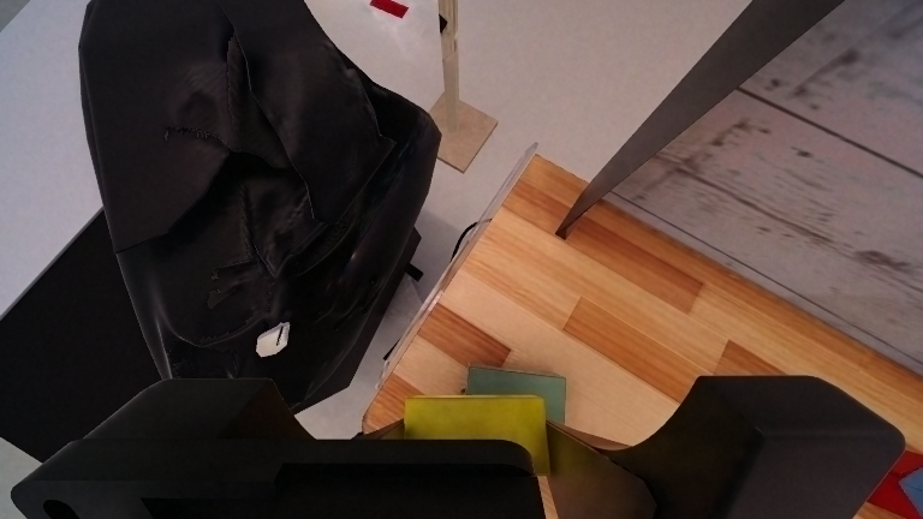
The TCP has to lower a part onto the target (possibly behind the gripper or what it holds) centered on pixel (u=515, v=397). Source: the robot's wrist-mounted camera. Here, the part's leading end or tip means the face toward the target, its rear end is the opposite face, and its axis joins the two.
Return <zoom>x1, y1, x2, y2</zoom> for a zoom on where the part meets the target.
<zoom>290, 219, 590, 519</zoom>
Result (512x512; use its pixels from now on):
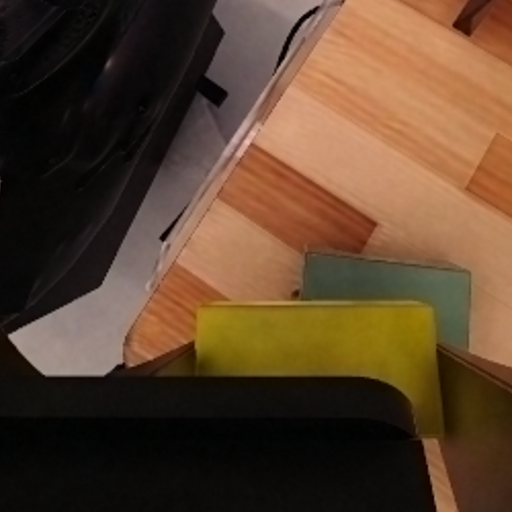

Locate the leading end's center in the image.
(314, 354)

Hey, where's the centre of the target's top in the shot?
(385, 304)

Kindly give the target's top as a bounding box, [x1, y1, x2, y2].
[295, 250, 473, 361]

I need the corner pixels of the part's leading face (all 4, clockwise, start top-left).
(214, 301), (413, 300), (422, 411), (209, 411)

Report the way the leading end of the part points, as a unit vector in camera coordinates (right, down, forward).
[0.02, 0.37, 0.93]

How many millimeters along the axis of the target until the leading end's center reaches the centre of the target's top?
Can't tell exactly from nearly end-on: roughly 17 to 39 mm. A look from the side would settle it.

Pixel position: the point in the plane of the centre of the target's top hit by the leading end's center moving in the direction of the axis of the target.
(311, 324)

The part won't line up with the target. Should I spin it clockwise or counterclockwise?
Spin it 7° clockwise.

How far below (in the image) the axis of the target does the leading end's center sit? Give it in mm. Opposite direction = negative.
6.5

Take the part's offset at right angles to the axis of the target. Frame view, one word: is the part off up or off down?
down

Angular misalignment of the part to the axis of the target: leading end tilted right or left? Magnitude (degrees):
right, 1°

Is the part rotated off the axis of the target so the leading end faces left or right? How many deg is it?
right, 1°

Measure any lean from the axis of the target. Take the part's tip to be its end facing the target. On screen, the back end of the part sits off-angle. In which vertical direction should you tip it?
Down

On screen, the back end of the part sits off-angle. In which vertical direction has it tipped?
Up
